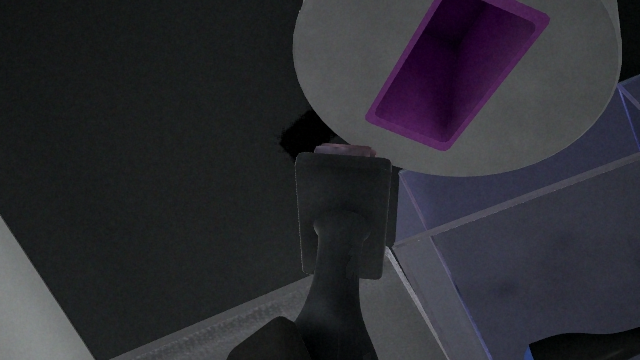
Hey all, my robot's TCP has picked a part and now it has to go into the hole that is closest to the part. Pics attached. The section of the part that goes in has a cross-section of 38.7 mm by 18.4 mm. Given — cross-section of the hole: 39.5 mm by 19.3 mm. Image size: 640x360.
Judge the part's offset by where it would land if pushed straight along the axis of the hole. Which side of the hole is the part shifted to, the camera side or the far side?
The far side, 18.4 mm.
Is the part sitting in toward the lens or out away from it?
out
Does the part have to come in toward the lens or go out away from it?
in
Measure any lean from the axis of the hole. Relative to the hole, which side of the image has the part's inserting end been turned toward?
Left
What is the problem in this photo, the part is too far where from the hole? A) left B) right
A
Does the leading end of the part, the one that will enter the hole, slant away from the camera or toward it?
away
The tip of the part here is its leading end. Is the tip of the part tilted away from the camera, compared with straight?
Yes
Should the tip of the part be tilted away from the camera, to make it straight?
No
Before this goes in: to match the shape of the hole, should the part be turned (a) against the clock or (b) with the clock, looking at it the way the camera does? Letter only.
b
